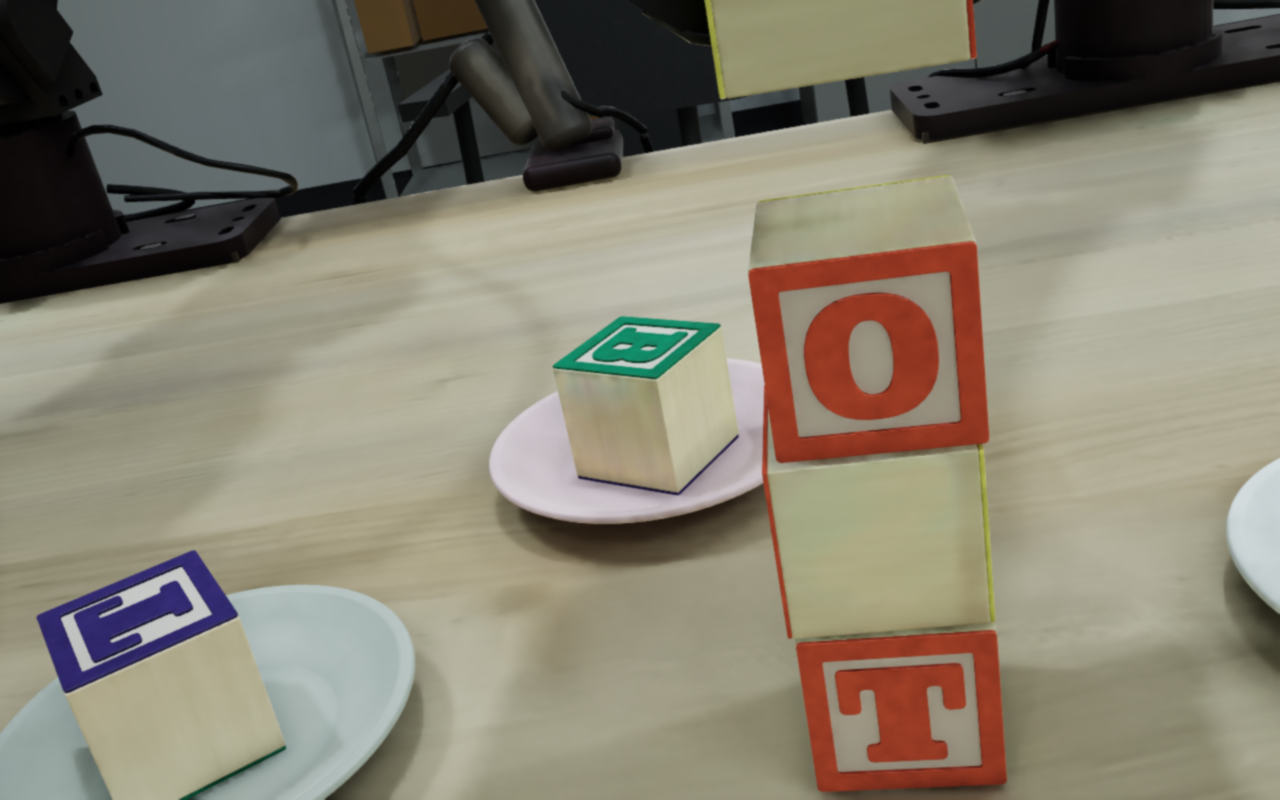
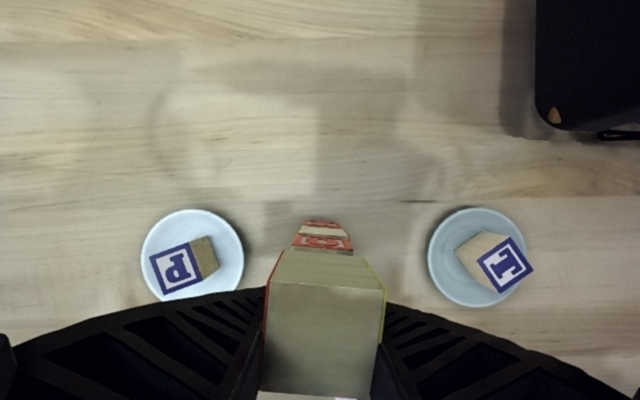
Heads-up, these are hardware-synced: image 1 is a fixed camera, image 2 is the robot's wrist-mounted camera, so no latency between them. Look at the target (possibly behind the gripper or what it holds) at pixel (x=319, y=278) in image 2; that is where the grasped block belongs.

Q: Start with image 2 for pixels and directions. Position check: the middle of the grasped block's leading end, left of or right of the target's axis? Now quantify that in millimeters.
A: left, 0.2 mm

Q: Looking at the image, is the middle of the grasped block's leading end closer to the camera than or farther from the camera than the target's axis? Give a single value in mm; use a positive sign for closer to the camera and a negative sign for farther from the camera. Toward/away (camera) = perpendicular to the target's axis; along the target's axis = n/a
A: +3.2

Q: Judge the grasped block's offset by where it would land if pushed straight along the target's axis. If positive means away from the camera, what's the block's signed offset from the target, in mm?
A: -3.2 mm

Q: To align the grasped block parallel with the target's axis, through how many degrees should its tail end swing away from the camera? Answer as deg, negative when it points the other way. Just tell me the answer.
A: -3

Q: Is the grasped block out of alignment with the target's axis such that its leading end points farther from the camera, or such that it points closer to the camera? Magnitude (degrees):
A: closer, 3°

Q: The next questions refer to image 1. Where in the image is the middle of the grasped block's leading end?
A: (844, 61)

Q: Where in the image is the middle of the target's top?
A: (856, 219)

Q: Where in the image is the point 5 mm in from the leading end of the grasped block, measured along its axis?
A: (839, 21)

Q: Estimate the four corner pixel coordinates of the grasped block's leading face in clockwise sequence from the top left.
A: (735, 62), (953, 26), (977, 59), (719, 100)

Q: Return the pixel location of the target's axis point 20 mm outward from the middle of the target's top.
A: (840, 74)

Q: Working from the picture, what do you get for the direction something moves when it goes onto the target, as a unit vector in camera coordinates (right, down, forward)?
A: [0.18, 0.89, 0.42]

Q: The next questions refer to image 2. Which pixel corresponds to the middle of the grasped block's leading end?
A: (319, 291)

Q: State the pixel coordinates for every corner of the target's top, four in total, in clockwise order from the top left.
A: (291, 243), (354, 249), (347, 314), (285, 308)

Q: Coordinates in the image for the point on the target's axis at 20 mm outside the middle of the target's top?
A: (320, 297)

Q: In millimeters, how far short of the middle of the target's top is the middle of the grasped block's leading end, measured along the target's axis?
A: 22.2 mm

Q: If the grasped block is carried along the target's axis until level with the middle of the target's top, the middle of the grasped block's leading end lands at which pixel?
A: (319, 272)

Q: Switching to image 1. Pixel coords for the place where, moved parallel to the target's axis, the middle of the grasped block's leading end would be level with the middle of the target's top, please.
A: (861, 225)

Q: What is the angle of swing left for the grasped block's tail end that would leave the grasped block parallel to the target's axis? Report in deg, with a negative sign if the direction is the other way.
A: 0

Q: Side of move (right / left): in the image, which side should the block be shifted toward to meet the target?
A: Left

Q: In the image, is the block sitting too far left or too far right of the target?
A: Right
